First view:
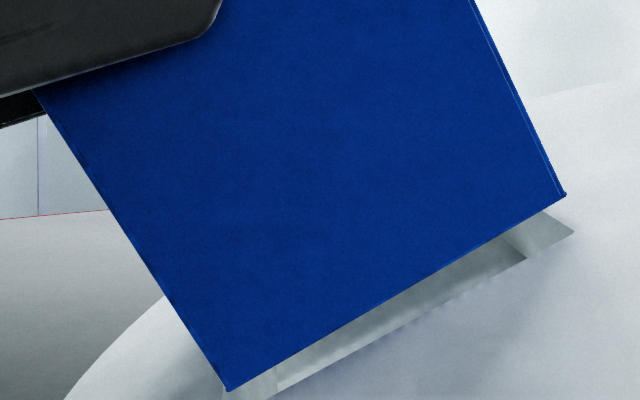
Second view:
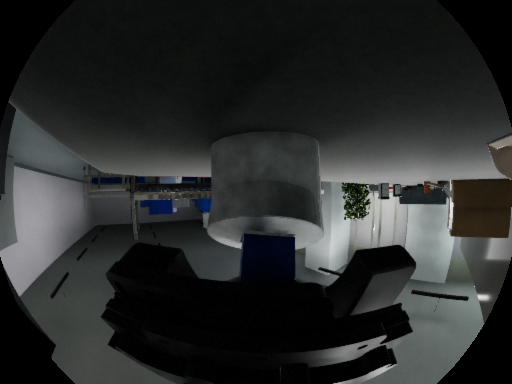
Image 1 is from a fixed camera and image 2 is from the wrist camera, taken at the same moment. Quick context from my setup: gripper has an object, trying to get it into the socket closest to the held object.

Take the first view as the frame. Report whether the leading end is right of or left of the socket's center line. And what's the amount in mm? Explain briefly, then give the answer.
Leading end at [360, 245], socket at [365, 264]
Gap along the axis ≈ 2.6 mm
Pushed straight in, it lands at [369, 260]
Its miss has a component of 5.0 px right
Scale that way ≈ 7.03 px/mm
Offset = 5.0 / 7.03 = 0.7 mm
So: 0.7 mm right

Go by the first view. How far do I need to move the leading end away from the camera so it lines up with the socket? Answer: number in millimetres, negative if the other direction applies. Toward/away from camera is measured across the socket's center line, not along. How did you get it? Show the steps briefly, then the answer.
The first view: leading end at [360, 245], socket at [365, 264]
The second view: leading end at [265, 242], socket at [265, 239]
Let g be the gap along the axis, d the offset away from the first view's camera, and s the offset to the right in the first view
s ≈ 0.7 mm
In the first view it looks 2.8 mm out along the axis: 0.94 g + 0.35 d = 2.8
In the second view it looks 0.7 mm across the axis (right is positive): 0.98 d - 0.2 s = 0.7
Solving: g = 2.7 mm, d = 0.9 mm
So: -0.9

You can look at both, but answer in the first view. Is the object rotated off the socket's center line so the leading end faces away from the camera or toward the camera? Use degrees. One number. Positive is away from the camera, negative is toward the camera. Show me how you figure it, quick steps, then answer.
If it were straight, the object would be seen about 71° from end-on
It's seen about 72° from end-on
Its back end leans 72 - 71 = 1° away from the camera, so its leading end points toward the camera
So: -1

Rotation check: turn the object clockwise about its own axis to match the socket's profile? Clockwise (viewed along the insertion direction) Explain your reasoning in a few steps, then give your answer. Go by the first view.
Across its leading end, its midline runs from [225, 323] to [494, 167]
Matched to the socket, that would run from [225, 319] to [498, 169]
So it's rolled about 4° counterclockwise
So: Yes

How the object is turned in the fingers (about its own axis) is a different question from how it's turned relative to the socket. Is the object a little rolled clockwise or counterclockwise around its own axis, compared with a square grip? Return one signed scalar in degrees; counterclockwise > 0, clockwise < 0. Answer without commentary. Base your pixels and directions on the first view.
-10
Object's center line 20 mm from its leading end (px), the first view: [292, 122]
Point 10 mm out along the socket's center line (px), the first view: [332, 205]
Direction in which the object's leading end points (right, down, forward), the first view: [0.48, 0.85, 0.23]
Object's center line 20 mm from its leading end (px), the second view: [265, 262]
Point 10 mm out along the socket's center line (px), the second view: [264, 249]
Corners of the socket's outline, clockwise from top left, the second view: [245, 229], [296, 234], [280, 246], [239, 242]
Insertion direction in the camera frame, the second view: [0.06, -0.85, 0.52]
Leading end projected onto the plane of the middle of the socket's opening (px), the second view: [265, 239]

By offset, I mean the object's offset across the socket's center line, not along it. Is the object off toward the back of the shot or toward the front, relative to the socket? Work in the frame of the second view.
Toward the back

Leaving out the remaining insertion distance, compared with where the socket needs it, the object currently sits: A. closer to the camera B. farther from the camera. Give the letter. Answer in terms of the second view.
B
